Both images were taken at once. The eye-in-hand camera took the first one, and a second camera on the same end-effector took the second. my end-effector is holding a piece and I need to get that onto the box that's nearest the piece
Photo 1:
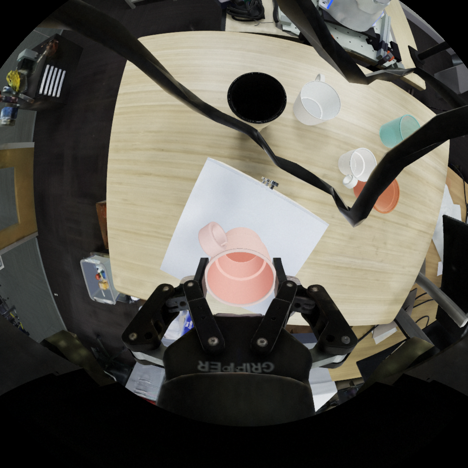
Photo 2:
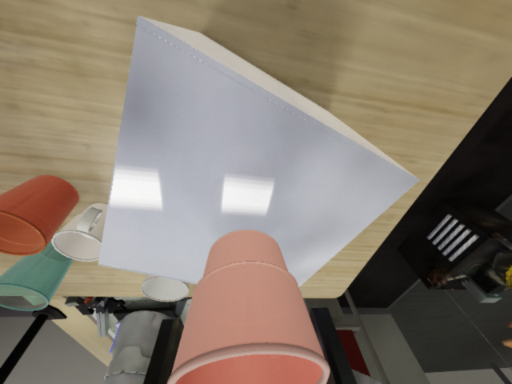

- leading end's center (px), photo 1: x=241, y=245
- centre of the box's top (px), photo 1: x=240, y=249
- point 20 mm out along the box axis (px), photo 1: x=240, y=255
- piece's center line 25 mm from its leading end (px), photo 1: x=240, y=256
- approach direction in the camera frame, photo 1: [0.05, -0.32, 0.95]
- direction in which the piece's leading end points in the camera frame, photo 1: [0.05, -0.41, 0.91]
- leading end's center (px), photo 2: x=245, y=255
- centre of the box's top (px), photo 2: x=245, y=226
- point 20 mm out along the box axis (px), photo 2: x=246, y=249
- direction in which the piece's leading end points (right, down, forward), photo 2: [-0.08, -0.51, 0.86]
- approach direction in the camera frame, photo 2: [-0.08, -0.59, 0.81]
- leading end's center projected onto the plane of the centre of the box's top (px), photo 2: x=244, y=237
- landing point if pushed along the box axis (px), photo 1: x=241, y=240

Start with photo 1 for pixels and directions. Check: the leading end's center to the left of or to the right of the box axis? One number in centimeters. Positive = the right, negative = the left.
+0.07

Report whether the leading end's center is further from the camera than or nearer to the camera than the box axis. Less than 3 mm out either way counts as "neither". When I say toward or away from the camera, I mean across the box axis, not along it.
nearer

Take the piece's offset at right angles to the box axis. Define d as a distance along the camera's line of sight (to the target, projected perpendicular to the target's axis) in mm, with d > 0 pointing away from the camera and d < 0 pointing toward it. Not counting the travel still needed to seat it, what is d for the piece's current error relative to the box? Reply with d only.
-10.9

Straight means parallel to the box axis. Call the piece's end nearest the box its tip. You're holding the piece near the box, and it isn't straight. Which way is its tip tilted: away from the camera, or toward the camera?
toward
